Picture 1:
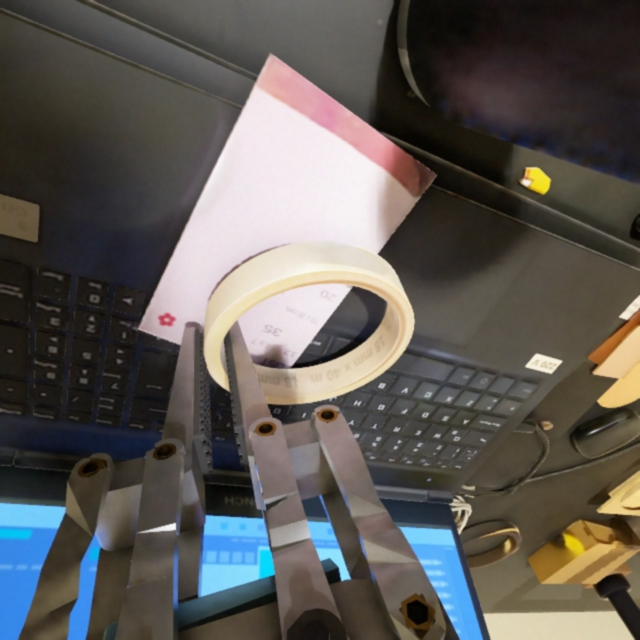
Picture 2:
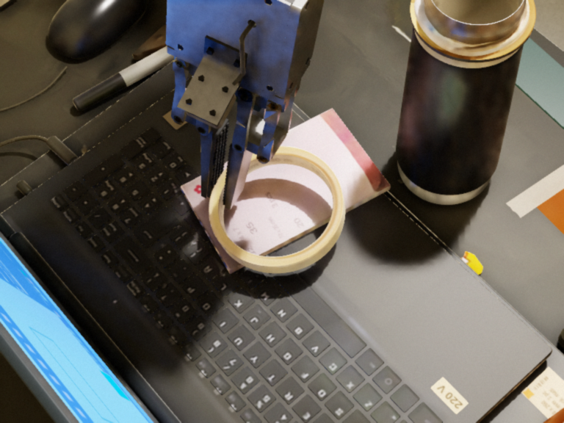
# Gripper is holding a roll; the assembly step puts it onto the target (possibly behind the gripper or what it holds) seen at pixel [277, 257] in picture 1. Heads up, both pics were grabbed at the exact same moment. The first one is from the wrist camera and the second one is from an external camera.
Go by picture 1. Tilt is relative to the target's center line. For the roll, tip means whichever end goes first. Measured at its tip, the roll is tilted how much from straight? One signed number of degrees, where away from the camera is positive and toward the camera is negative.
-12°

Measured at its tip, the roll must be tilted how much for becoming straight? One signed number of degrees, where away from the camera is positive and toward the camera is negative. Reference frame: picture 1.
+12°

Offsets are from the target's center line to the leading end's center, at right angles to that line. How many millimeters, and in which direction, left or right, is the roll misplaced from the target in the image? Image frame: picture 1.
7.9 mm, right

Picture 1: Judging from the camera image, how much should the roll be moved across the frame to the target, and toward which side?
7.9 mm toward the left

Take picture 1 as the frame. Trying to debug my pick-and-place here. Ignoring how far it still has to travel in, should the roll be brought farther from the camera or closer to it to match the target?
Closer
